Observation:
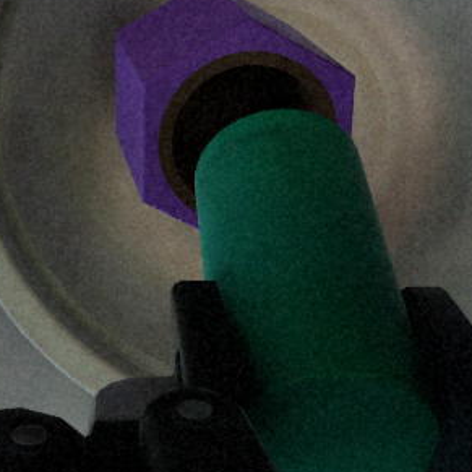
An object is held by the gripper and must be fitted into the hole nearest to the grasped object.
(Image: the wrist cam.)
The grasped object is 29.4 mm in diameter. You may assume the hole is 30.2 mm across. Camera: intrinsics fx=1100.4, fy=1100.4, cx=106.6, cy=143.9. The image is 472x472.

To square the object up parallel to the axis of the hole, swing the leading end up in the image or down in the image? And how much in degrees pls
18 degrees down
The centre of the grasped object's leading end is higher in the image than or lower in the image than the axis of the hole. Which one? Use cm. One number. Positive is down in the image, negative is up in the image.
0.00
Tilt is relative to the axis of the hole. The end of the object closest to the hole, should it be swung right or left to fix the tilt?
It should be swung left.
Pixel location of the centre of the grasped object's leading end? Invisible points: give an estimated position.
(277, 175)
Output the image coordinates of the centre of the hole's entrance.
(248, 140)
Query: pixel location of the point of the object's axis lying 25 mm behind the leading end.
(296, 272)
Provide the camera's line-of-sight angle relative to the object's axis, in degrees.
39
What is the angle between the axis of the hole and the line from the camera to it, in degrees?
23
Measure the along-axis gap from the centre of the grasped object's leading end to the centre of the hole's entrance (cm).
2.01
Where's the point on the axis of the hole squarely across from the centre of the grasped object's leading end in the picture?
(275, 175)
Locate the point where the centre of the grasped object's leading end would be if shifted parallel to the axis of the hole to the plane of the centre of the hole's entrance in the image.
(250, 140)
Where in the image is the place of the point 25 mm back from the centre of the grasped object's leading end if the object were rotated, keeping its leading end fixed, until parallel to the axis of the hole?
(318, 230)
